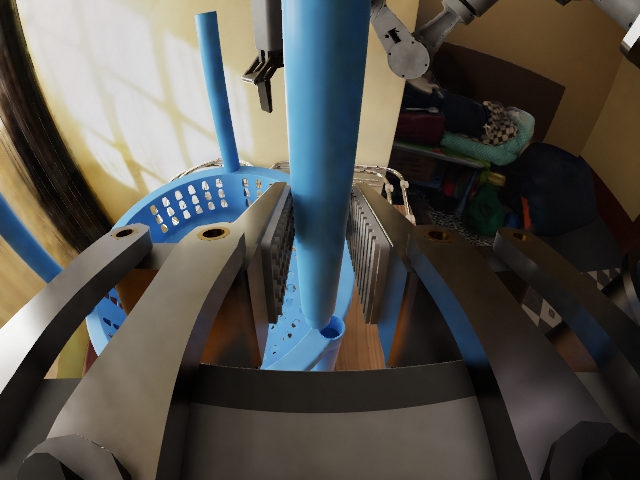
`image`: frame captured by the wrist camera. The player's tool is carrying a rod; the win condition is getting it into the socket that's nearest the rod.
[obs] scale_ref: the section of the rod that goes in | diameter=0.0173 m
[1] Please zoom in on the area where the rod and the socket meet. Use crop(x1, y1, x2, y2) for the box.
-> crop(240, 280, 350, 390)
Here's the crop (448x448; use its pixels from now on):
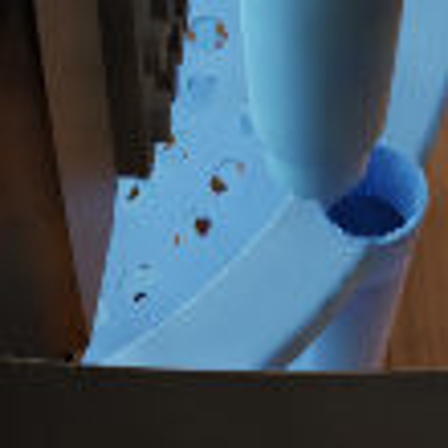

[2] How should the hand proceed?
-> Move the rod 10 mm to the right and 6 mm further from the camera. Then push it straight in.
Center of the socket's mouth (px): (369, 191)
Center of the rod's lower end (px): (317, 155)
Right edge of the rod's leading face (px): (368, 159)
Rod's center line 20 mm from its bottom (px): (319, 104)
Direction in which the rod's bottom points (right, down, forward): [-0.02, 0.64, 0.77]
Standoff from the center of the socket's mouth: 29 mm
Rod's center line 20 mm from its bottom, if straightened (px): (318, 104)
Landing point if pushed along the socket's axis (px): (316, 215)
